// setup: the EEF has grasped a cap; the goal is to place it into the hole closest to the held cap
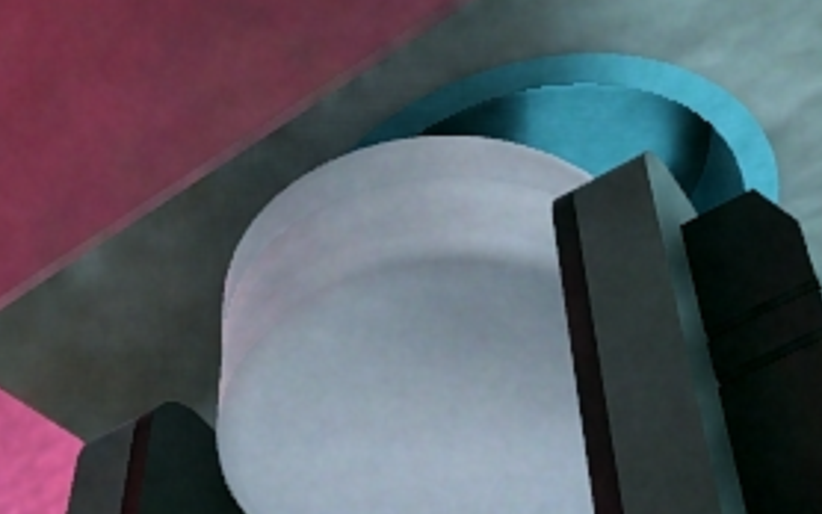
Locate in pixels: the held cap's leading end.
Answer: (443, 311)
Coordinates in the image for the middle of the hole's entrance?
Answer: (535, 254)
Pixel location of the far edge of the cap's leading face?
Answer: (488, 454)
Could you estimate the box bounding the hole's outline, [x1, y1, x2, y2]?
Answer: [321, 83, 745, 395]
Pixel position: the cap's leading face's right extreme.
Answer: (659, 266)
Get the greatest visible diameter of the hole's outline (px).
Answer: 439
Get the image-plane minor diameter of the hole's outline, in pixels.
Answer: 291
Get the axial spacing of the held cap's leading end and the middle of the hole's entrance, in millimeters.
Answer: 5.8
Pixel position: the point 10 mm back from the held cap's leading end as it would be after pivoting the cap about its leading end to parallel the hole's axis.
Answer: (472, 413)
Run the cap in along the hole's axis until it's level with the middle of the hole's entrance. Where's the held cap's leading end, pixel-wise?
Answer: (428, 256)
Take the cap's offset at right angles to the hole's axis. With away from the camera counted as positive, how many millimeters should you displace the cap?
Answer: 3.5 mm
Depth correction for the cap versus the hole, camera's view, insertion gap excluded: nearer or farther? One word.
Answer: farther
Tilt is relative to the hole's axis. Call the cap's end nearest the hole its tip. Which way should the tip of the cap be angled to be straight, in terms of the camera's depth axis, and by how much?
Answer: Toward the camera, 8°
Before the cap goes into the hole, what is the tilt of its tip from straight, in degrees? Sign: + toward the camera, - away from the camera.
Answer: -8°
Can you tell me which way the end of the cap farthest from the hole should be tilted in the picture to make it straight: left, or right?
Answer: Right
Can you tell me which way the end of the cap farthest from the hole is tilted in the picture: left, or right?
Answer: Left
